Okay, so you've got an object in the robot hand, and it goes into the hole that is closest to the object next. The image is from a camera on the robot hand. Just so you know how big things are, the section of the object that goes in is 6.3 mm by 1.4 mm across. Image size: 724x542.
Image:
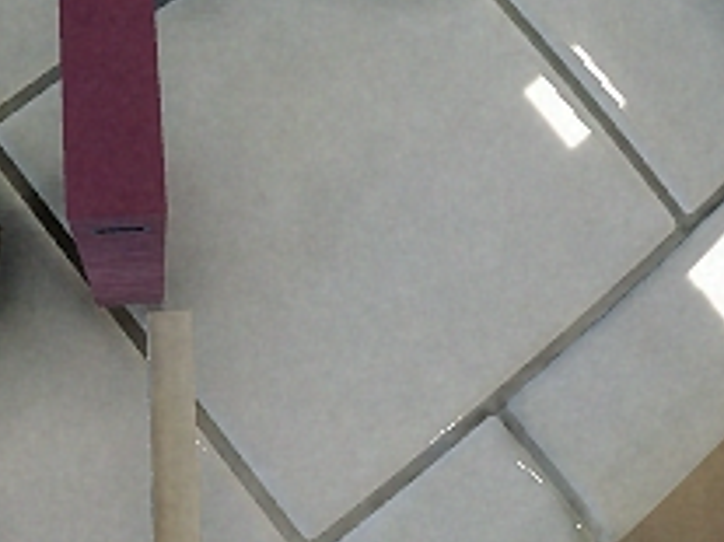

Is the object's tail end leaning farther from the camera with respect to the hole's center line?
no
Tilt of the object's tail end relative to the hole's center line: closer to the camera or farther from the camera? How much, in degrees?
15.6° closer
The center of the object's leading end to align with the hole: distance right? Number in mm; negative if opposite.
-6.2
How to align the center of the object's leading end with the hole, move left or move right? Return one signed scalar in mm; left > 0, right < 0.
6.2
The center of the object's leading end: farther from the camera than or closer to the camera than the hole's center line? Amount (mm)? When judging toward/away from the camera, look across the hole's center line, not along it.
0.4 mm farther
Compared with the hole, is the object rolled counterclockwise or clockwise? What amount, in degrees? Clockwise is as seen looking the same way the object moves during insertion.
Can't tell exactly from this view: somewhere between 17.0° clockwise and 20.0° counterclockwise. I'd look again from closer, or from another side.
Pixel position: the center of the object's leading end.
[168, 312]
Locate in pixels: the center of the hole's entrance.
[120, 230]
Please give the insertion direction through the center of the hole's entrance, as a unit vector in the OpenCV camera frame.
[-0.05, -0.98, 0.19]
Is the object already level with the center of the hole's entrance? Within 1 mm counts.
no
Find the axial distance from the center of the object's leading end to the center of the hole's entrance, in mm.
12.2
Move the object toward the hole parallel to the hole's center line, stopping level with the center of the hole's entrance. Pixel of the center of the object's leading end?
[163, 228]
